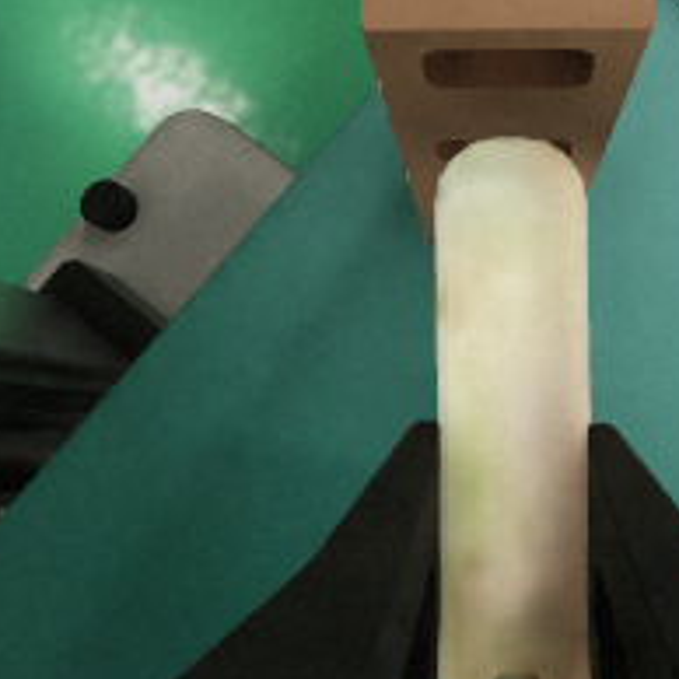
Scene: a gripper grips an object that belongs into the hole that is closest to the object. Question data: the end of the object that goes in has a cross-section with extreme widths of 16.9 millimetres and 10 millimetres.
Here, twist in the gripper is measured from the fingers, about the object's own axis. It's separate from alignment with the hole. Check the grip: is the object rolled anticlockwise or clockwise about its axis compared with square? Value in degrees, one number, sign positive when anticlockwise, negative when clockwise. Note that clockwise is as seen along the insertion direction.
-2
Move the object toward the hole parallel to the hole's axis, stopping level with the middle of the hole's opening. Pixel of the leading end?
(509, 85)
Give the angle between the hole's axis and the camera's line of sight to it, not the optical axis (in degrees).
69°
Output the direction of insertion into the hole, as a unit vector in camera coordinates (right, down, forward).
[0.01, -0.95, 0.30]
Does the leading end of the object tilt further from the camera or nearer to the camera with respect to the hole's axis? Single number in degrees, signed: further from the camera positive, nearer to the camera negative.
-15
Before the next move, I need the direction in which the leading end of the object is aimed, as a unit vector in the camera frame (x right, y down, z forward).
[0.00, -1.00, 0.05]
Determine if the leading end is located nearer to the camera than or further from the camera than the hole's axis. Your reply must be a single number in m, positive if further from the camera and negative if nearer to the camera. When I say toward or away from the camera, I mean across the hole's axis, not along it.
0.005
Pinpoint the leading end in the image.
(510, 138)
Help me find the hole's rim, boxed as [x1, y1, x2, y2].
[419, 48, 599, 88]
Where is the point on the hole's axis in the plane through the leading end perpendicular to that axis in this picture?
(508, 124)
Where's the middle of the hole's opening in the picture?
(507, 69)
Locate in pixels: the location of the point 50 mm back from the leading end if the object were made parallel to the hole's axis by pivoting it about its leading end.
(513, 622)
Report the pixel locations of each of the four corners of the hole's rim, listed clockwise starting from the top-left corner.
(419, 49), (599, 48), (588, 88), (426, 88)
